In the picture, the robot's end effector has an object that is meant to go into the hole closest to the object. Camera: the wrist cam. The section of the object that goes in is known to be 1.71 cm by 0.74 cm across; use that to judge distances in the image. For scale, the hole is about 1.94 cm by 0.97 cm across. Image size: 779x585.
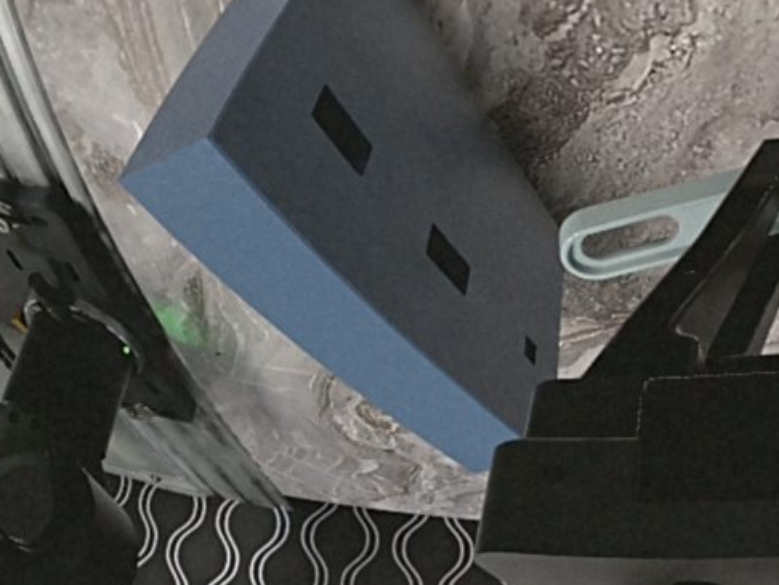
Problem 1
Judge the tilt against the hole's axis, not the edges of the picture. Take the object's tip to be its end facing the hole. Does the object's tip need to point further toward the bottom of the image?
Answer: No
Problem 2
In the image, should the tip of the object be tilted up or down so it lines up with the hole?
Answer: up
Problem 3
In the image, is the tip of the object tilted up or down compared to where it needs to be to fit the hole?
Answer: down
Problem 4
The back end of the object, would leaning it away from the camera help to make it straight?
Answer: No
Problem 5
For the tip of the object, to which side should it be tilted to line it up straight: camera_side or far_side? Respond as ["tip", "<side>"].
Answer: ["tip", "far_side"]
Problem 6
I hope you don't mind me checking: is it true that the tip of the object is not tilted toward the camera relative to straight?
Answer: No
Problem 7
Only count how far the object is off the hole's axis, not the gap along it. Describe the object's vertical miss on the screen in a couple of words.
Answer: Too far down
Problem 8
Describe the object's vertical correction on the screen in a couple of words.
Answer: Move it up
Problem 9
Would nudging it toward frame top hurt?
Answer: No
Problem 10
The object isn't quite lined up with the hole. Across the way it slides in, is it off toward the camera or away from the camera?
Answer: toward
